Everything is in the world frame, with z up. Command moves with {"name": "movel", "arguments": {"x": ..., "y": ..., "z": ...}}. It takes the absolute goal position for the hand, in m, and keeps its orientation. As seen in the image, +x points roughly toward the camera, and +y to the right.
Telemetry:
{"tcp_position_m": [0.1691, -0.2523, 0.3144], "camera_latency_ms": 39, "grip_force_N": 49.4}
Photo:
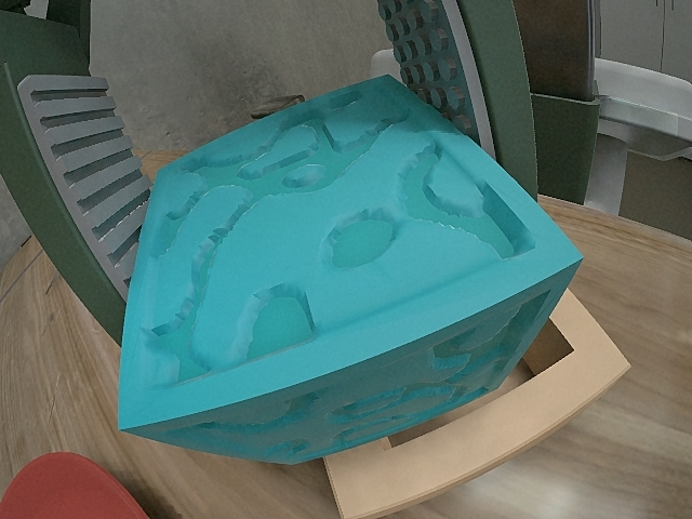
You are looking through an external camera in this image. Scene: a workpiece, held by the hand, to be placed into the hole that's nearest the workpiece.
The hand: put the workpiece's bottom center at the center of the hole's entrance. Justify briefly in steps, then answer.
Now at [0.1691, -0.2523, 0.3144]
Move by [-0.0041, 0.0211, -0.0057]
x: 0.1691 - 0.0041 = 0.1650
y: -0.2523 + 0.0211 = -0.2312
z: 0.3144 - 0.0057 = 0.3087
Answer: {"name": "movel", "arguments": {"x": 0.1650, "y": -0.2312, "z": 0.3087}}
